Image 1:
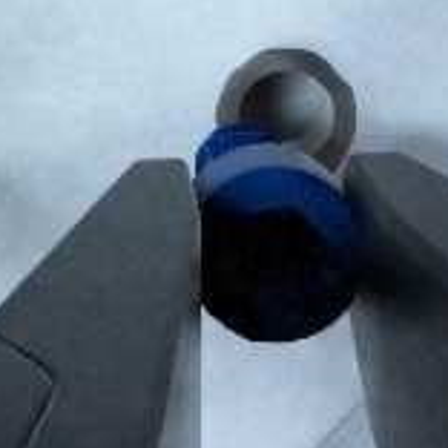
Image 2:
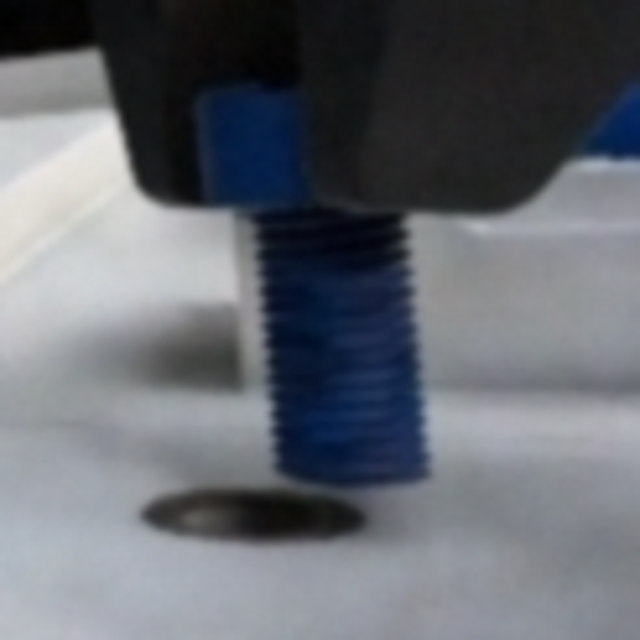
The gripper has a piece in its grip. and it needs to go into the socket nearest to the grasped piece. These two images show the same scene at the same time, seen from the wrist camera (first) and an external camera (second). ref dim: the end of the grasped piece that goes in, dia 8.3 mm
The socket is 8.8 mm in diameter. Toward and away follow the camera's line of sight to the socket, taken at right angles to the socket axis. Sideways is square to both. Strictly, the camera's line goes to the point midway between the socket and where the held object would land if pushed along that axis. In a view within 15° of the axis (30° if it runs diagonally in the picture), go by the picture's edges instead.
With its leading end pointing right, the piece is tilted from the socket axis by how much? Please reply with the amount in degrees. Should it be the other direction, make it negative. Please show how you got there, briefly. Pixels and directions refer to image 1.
Leading end at (239, 166)
20 mm back along its center line: (264, 224)
If it were straight, that would be at (249, 226)
The difference has a component of 15.1 px right
At about 13.29 px/mm, that's 15.1 / 13.29 = 1.1 mm
Its back end leans asin(1.1 / 20) = 3° that way, so its leading end points left
Final answer: -3
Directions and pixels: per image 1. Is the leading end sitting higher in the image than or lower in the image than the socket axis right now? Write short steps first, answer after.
Leading end at (239, 166), socket at (286, 117)
Gap along the axis ≈ 3.9 mm
Pushed straight in, it lands at (238, 156)
Its miss has a component of 39.8 px down in the image
Scale that way ≈ 10.7 px/mm
Offset = 39.8 / 10.7 = 3.7 mm
Final answer: Lower
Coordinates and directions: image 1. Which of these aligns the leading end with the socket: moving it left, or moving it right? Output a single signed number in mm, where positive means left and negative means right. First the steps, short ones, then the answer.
Leading end at (239, 166), socket at (286, 117)
Gap along the axis ≈ 3.9 mm
Pushed straight in, it lands at (238, 156)
Its miss has a component of 47.4 px left
Scale that way ≈ 10.98 px/mm
Offset = 47.4 / 10.98 = 4.3 mm
Final answer: -4.3
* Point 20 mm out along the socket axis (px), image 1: (303, 168)
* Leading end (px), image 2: (350, 473)
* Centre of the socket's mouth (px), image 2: (250, 514)
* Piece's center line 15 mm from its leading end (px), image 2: (331, 268)
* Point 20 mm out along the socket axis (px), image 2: (238, 254)
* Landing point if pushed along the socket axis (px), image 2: (352, 524)
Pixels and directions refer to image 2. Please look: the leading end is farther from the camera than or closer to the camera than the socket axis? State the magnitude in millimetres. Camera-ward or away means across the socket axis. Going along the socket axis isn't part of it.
Closer, 1.4 mm
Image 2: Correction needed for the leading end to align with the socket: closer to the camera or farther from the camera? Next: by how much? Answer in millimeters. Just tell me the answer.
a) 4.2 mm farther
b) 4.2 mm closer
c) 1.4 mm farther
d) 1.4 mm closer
c
